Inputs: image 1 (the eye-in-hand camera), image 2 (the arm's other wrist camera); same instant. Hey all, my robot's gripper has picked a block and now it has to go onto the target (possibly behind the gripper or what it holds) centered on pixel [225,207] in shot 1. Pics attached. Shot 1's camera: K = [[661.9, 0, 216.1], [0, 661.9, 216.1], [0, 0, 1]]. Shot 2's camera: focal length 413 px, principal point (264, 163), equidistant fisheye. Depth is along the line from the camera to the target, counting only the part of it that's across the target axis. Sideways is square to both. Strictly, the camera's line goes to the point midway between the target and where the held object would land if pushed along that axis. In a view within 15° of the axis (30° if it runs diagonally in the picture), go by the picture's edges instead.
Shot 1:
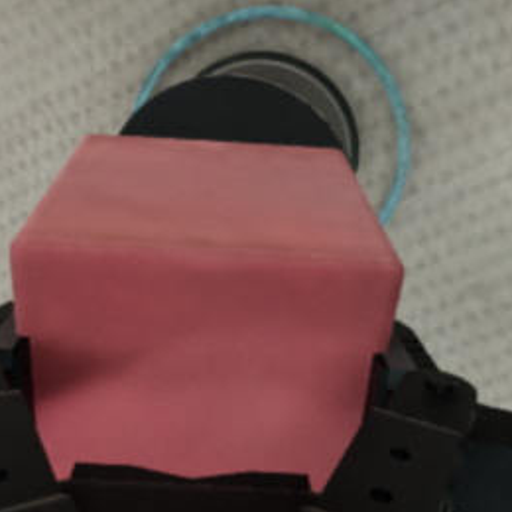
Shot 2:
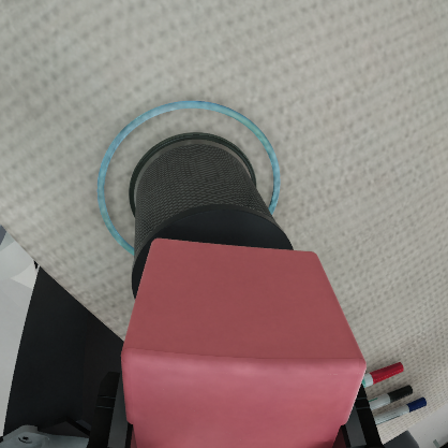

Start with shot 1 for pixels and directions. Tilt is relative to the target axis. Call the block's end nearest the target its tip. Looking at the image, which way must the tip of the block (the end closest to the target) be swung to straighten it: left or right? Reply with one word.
right

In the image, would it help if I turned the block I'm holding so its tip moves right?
Yes

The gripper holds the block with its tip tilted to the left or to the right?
The tip is tilted to the left.

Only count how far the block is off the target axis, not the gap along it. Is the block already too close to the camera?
No

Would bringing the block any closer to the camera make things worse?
No

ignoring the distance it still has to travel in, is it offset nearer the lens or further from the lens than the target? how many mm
further from the lens, 6 mm
